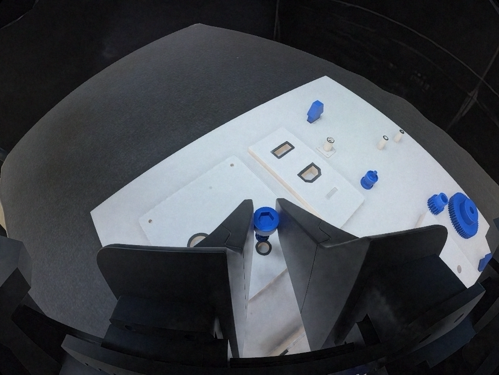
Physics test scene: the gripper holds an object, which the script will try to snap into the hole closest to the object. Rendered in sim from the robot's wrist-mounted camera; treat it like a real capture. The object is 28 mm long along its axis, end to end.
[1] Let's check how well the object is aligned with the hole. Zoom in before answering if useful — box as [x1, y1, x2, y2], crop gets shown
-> [210, 190, 310, 290]
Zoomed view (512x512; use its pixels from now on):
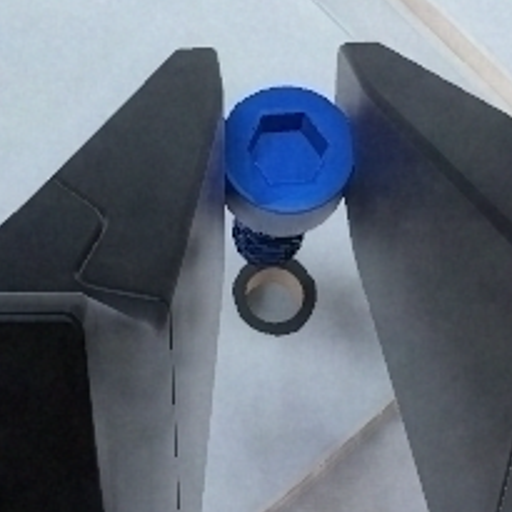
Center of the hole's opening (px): (274, 294)
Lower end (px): (267, 233)
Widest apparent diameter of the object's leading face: 72 px
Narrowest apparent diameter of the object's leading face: 67 px
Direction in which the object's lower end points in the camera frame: [0.00, 0.49, 0.87]
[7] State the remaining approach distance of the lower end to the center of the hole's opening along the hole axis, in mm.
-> Unclear from nearly end-on: probably 33 to 51 mm. A side view would help.
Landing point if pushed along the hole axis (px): (249, 310)
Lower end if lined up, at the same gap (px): (299, 212)
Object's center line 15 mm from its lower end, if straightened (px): (277, 191)
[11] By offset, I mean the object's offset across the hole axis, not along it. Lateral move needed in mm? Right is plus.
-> 3.8 mm
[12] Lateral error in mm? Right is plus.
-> -3.8 mm
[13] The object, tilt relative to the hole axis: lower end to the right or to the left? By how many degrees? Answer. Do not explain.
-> 1 degree right
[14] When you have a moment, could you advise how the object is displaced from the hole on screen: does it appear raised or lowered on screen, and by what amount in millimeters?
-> Lowered, 2.5 mm
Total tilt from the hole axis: 1 degree
